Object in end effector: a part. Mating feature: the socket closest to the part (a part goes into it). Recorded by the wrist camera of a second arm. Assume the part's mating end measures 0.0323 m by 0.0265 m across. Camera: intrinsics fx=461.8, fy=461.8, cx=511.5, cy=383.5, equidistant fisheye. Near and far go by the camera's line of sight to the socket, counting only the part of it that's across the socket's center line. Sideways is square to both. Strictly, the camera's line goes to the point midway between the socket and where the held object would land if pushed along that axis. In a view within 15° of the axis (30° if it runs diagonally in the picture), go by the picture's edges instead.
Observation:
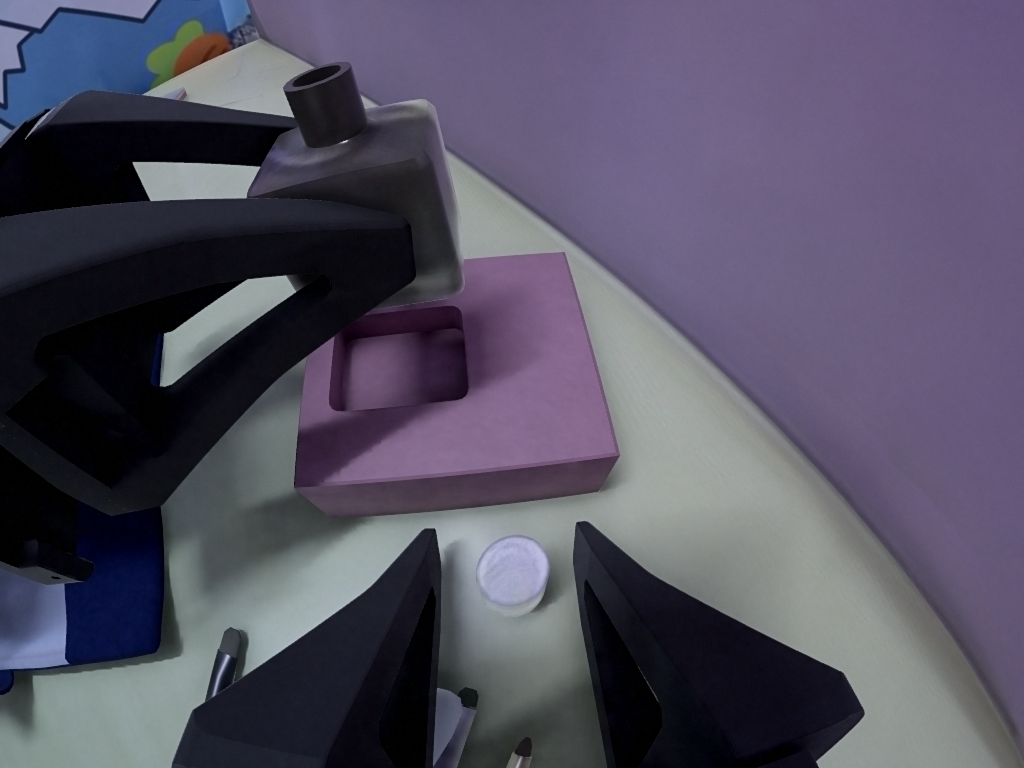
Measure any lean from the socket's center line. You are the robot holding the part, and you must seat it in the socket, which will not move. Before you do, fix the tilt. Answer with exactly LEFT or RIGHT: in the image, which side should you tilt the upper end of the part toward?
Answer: RIGHT
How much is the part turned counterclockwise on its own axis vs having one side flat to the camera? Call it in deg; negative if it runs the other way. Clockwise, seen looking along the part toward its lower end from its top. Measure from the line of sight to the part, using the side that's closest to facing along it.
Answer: -17.5
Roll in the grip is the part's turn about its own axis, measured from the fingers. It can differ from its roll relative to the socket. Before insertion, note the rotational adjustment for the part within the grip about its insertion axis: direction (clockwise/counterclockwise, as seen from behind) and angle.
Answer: Counterclockwise, 12.0°
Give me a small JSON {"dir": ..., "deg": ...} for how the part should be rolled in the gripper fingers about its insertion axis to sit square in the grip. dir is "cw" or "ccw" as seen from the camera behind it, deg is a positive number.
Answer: {"dir": "ccw", "deg": 12.0}
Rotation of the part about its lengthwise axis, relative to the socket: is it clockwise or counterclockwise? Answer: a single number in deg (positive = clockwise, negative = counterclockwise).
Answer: 1.3
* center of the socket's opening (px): (396, 355)
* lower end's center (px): (388, 265)
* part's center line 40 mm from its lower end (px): (330, 93)
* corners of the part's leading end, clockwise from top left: (328, 238), (461, 215), (466, 301), (310, 325)
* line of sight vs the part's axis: 48.3°
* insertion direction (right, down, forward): [-0.02, 0.52, 0.86]
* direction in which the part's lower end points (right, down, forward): [0.06, 0.50, 0.86]
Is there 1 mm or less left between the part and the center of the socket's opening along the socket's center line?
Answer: no
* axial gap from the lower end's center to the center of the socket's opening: 31.9 mm
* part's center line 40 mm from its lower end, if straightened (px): (349, 88)
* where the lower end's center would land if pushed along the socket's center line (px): (411, 351)
